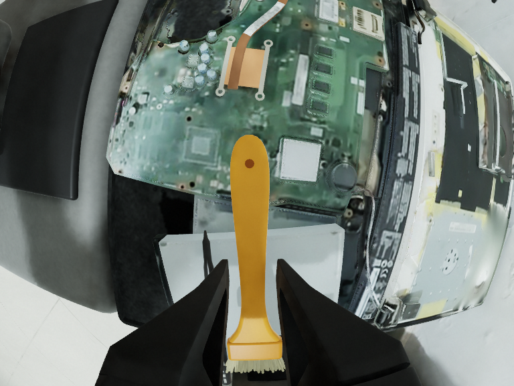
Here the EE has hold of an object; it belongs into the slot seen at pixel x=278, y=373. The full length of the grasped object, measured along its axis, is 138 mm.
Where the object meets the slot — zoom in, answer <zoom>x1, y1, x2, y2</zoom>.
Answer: <zoom>150, 86, 450, 386</zoom>
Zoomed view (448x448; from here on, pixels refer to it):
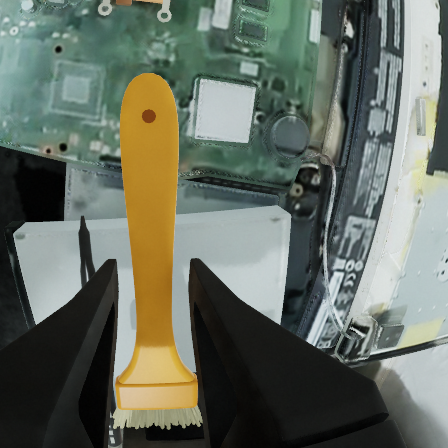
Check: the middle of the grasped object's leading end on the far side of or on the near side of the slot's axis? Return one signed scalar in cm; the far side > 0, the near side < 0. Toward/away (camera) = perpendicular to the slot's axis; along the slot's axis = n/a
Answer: 0.14
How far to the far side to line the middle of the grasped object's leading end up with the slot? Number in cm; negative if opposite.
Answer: -0.14
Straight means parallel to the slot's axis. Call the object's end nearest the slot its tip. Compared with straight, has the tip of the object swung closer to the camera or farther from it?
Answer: closer
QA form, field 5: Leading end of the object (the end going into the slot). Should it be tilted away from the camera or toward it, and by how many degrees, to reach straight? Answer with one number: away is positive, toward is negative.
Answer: 7°
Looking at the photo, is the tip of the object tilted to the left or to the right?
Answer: To the left.
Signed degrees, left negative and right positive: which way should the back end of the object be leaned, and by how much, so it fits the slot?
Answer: -2°
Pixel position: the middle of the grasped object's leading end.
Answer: (158, 423)
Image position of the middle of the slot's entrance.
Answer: (192, 429)
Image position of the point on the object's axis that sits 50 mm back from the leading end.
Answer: (154, 326)
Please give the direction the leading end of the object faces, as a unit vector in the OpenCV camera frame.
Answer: [0.02, 1.00, 0.00]
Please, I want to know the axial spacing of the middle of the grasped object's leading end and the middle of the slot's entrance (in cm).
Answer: 0.35 cm
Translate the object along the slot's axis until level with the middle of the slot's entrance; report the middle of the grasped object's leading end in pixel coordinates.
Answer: (158, 428)
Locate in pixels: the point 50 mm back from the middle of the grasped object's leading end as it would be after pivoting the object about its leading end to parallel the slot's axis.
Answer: (150, 335)
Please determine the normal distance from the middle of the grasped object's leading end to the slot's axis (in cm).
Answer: 1.43 cm
